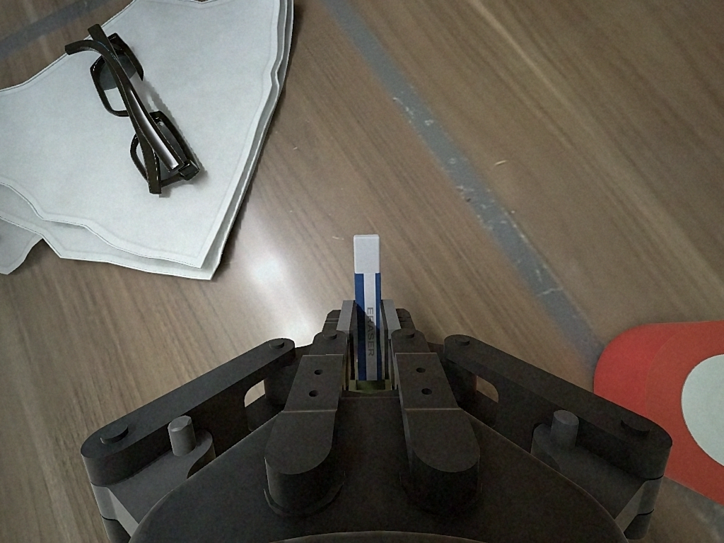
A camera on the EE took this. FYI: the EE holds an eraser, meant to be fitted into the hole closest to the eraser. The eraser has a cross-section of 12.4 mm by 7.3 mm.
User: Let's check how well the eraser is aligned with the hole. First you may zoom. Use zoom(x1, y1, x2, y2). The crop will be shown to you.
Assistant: zoom(310, 280, 440, 410)
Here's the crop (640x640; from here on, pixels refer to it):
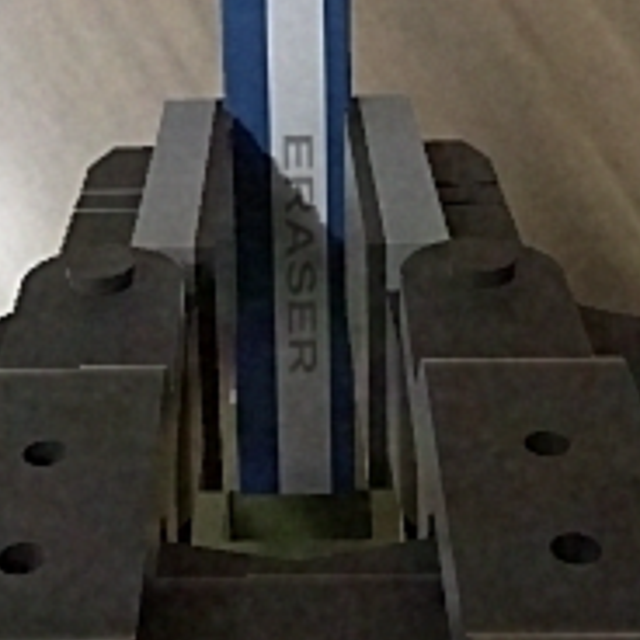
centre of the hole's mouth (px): x=297, y=514
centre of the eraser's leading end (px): x=296, y=476
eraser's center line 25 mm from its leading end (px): x=291, y=264
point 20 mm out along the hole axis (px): x=290, y=332
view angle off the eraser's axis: 55.6°
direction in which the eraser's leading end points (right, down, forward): [0.03, 0.96, 0.27]
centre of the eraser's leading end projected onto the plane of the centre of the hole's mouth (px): x=297, y=491
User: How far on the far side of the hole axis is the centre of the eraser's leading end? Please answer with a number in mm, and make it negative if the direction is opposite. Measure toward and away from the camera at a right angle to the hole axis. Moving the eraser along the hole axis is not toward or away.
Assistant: 4.8
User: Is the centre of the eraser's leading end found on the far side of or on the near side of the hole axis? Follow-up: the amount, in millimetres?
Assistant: 4.8 mm to the far side
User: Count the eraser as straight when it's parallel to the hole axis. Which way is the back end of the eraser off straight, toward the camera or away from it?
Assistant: Toward the camera, by 6.8°.
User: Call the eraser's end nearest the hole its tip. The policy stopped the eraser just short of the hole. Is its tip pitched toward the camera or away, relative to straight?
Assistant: Its tip is pitched away from the camera.
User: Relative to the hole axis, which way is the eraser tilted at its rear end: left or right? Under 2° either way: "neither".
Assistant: neither
